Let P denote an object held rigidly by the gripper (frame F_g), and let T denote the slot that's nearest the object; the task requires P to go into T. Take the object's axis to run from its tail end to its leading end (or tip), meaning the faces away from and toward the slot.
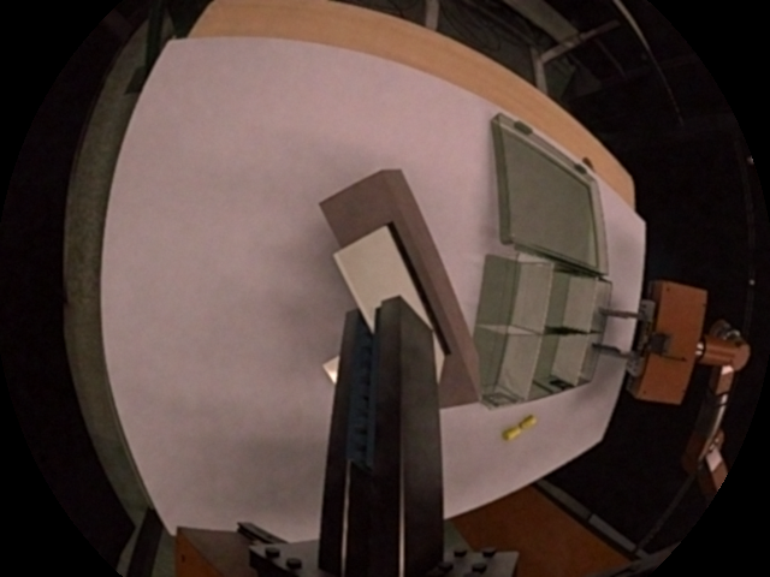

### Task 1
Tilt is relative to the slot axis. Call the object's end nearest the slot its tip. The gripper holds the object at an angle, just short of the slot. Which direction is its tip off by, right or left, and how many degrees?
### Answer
Right, 3.3 degrees

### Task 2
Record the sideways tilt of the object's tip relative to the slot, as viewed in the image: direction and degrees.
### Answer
Right, 3.3°

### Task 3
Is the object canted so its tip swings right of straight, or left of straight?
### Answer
Right

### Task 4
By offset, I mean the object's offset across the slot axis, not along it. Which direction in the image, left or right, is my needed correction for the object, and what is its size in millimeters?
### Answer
Right, 1.6 mm

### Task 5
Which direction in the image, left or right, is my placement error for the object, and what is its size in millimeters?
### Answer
Left, 1.6 mm

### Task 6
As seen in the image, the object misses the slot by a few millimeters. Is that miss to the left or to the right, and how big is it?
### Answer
To the left, 1.6 mm
